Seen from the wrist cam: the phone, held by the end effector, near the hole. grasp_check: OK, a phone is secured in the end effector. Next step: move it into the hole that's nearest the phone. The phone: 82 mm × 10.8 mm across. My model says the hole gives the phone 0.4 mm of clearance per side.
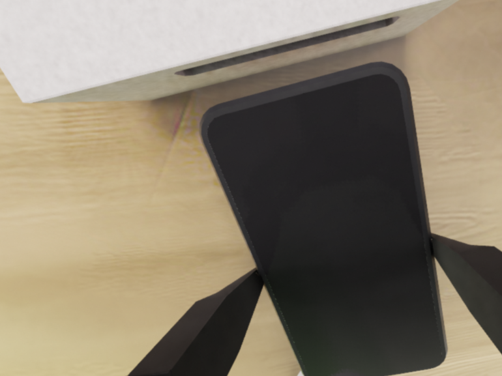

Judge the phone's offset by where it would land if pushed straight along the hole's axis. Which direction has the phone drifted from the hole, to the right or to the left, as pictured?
It has drifted to the left.

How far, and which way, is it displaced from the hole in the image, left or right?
2 mm left
